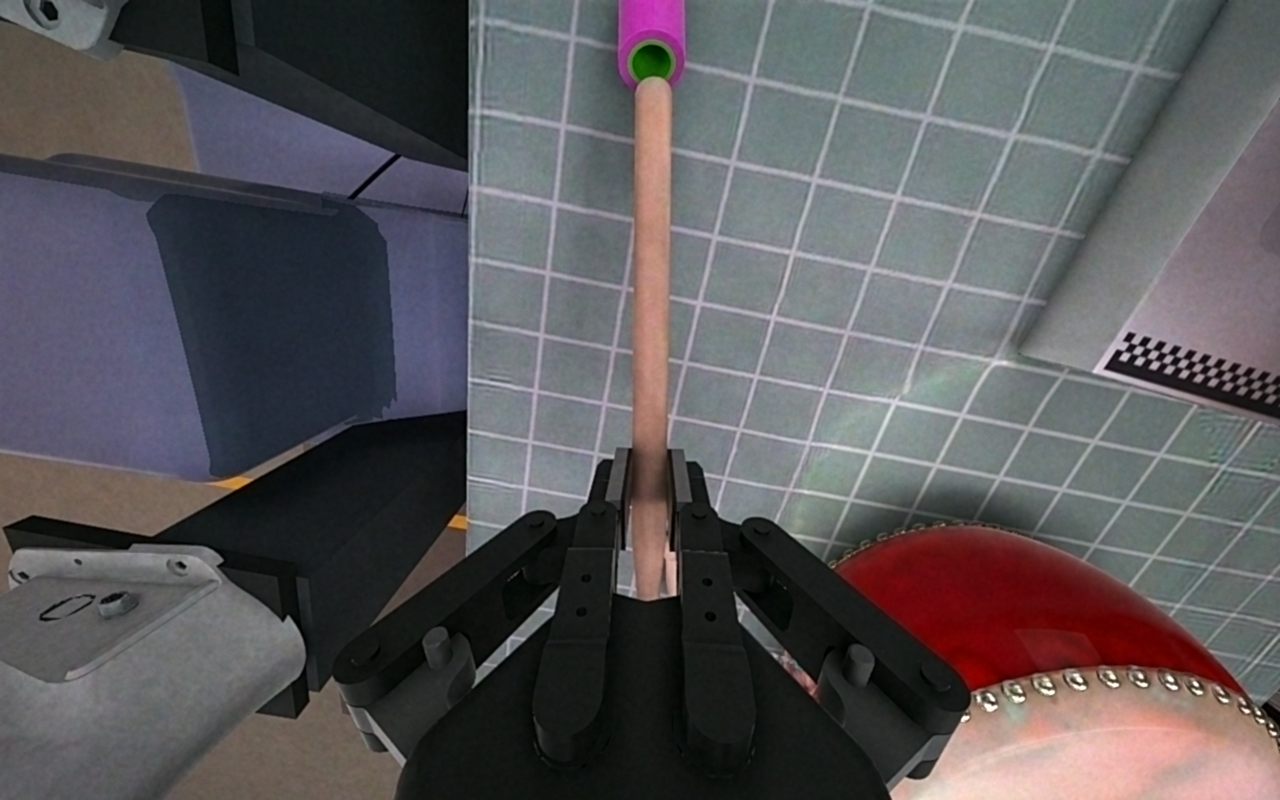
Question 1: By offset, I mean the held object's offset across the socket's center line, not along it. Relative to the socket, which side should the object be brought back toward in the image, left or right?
Left
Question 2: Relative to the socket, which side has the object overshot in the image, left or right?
Right
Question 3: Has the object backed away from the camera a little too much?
Yes
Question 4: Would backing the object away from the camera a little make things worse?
Yes
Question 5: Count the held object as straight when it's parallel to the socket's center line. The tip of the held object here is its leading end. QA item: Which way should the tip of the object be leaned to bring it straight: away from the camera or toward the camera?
The tip should be leaned 10.0° away from the camera.
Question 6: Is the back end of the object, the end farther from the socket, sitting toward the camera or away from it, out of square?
Away from it
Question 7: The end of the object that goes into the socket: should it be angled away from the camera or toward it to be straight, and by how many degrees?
Away from the camera, 10.0°
